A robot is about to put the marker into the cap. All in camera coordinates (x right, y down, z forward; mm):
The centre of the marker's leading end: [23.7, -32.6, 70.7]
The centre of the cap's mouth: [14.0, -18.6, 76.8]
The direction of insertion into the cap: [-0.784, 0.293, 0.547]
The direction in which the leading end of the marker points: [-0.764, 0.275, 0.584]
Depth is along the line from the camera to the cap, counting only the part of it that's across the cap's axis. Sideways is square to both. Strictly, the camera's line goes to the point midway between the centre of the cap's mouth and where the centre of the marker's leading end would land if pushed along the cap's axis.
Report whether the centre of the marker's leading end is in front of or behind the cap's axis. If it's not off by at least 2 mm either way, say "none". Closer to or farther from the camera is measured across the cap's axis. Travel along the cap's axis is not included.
Behind
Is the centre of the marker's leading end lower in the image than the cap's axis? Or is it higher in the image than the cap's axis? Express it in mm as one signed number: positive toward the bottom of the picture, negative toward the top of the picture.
-8.8
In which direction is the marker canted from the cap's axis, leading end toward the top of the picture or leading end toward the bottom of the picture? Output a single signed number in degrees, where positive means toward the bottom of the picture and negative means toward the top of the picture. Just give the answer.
0
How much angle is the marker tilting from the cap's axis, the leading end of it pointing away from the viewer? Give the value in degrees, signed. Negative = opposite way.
3
